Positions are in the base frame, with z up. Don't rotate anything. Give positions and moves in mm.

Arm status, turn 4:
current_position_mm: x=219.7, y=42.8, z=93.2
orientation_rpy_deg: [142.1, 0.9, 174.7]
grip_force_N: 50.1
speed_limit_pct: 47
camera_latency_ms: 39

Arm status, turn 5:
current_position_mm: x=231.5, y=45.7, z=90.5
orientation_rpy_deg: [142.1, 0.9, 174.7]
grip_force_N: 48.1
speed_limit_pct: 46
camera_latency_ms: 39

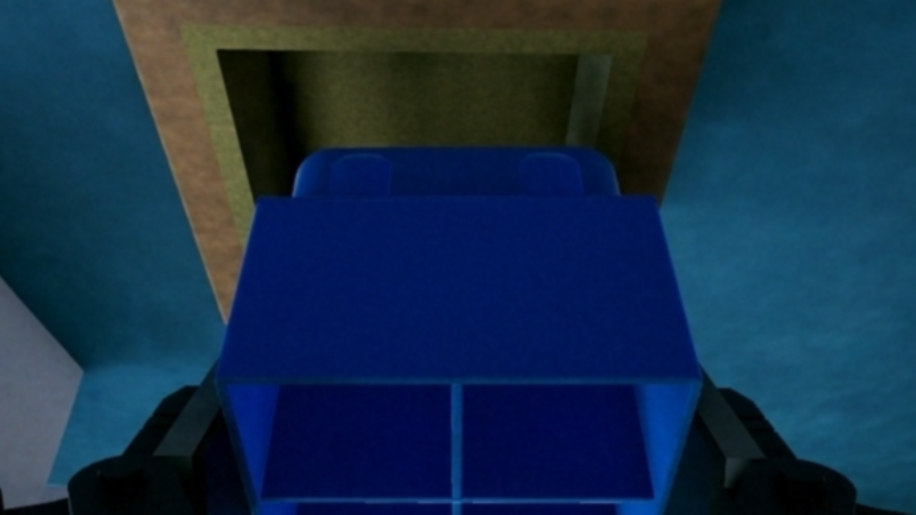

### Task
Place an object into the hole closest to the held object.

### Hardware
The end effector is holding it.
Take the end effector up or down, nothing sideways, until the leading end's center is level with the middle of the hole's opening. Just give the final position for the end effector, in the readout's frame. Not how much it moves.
x=231.5, y=45.7, z=77.5

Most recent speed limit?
46%
